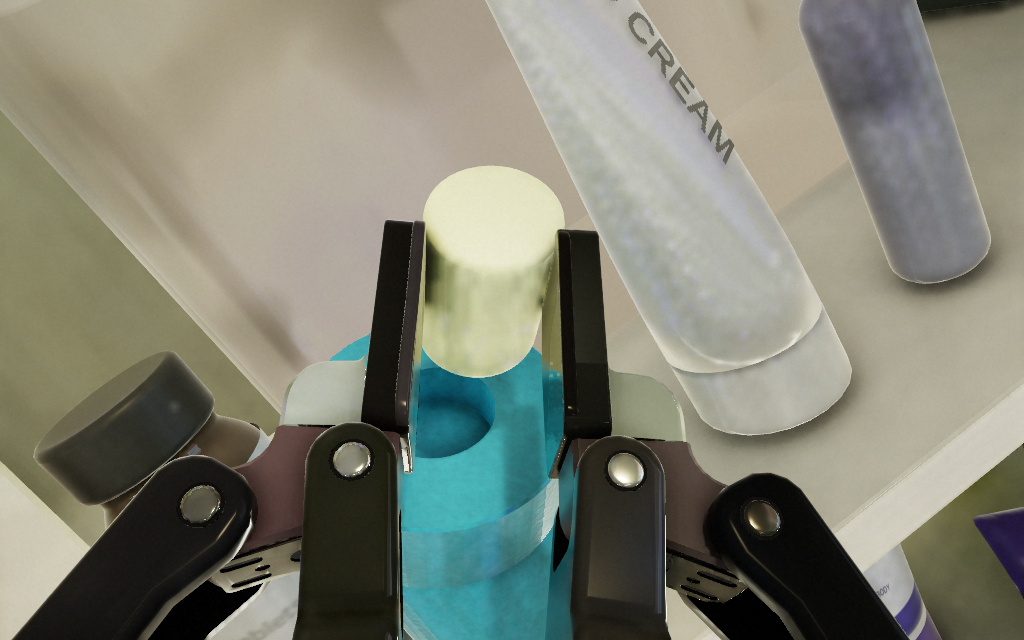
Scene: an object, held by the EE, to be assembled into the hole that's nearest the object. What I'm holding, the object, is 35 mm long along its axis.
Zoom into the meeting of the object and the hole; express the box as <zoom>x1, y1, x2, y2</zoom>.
<zoom>220, 80, 730, 590</zoom>
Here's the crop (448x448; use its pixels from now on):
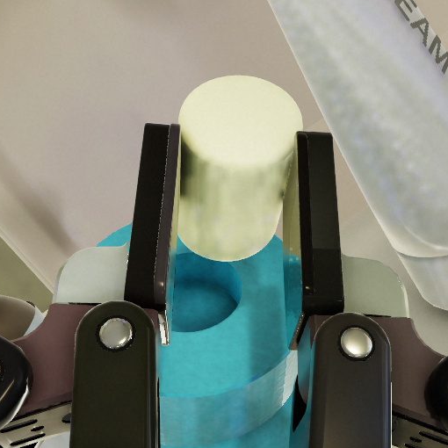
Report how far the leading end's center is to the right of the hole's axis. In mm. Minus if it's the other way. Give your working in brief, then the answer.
Leading end at (225, 218), hole at (190, 290)
Gap along the axis ≈ 26.8 mm
Pushed straight in, it lands at (225, 292)
Its miss has a component of 35.2 px to the right
Scale that way ≈ 3.8 px/mm
Offset = 35.2 / 3.8 = 9.3 mm
Answer: +9.3
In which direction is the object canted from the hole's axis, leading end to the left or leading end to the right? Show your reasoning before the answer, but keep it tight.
Leading end at (225, 218)
30 mm back along its center line: (235, 133)
If it were straight, that would be at (225, 113)
The difference has a component of 8.8 px to the right
At about 4.88 px/mm, that's 8.8 / 4.88 = 1.8 mm
Its rear end leans asin(1.8 / 30) = 3° that way, so its leading end points to the left
Answer: left
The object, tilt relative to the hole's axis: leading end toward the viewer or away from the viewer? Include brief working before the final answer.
Leading end at (225, 218)
30 mm back along its center line: (235, 133)
If it were straight, that would be at (225, 113)
The difference has a component of 17.7 px toward the viewer
At about 2.85 px/mm, that's 17.7 / 2.85 = 6.2 mm
Its rear end leans asin(6.2 / 30) = 12° that way, so its leading end points away from the viewer
Answer: away
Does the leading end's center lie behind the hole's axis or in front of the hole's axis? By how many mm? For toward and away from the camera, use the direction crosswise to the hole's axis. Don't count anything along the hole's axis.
1.3 mm in front
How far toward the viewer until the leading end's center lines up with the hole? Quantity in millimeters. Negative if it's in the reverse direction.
-1.3
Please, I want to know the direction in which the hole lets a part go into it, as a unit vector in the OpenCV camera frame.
[-0.03, 0.74, 0.68]
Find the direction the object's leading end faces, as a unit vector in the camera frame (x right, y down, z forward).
[-0.11, 0.58, 0.81]
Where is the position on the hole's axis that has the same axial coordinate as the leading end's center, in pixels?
(186, 216)
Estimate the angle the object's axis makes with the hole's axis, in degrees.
12
